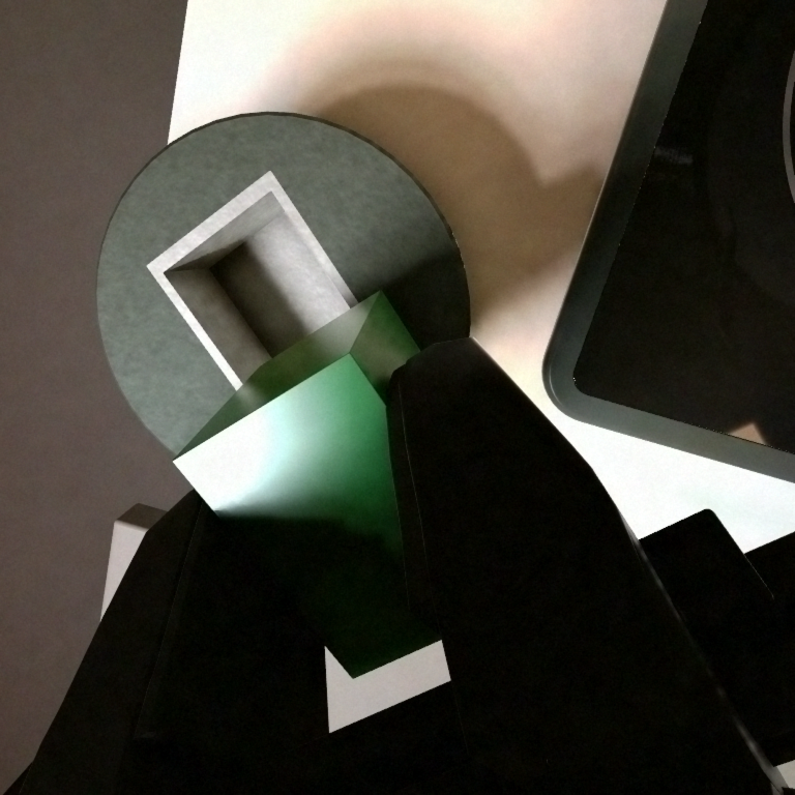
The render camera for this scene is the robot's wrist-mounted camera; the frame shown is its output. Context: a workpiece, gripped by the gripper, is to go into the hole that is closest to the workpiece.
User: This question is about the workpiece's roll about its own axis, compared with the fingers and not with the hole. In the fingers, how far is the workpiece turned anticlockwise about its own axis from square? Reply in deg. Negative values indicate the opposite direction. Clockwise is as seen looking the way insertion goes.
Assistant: -1
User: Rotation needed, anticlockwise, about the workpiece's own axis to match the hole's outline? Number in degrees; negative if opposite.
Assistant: +2
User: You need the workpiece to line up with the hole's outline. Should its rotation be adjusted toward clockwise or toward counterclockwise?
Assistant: It should be adjusted toward counterclockwise.
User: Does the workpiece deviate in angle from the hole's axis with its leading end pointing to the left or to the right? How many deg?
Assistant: Left, 2°
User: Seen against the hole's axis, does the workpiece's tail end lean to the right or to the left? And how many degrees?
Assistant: Right, 2°
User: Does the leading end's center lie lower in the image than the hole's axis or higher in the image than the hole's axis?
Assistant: Lower
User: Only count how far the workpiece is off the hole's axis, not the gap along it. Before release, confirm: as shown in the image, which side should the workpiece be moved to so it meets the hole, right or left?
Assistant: Left
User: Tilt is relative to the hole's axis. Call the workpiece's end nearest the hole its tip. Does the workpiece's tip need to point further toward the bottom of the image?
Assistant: Yes
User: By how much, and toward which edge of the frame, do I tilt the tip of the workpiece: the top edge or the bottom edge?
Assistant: 6° toward the bottom edge
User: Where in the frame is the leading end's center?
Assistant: (379, 418)
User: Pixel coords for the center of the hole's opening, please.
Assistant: (276, 320)
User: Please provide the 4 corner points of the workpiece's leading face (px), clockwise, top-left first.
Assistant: (259, 366), (381, 289), (496, 468), (378, 528)
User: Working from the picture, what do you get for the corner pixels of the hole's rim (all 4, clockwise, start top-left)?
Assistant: (162, 272), (271, 190), (390, 368), (281, 438)
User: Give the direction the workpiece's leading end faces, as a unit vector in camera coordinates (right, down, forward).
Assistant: [0.07, -0.36, 0.93]
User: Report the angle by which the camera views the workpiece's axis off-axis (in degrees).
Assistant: 24°
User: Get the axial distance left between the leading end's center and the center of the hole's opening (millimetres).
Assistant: 12 mm
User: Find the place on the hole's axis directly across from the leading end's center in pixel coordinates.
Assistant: (256, 329)
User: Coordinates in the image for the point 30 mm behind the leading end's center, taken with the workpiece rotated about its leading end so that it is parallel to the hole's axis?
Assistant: (349, 484)
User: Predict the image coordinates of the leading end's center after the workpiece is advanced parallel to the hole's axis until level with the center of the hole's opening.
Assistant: (387, 401)
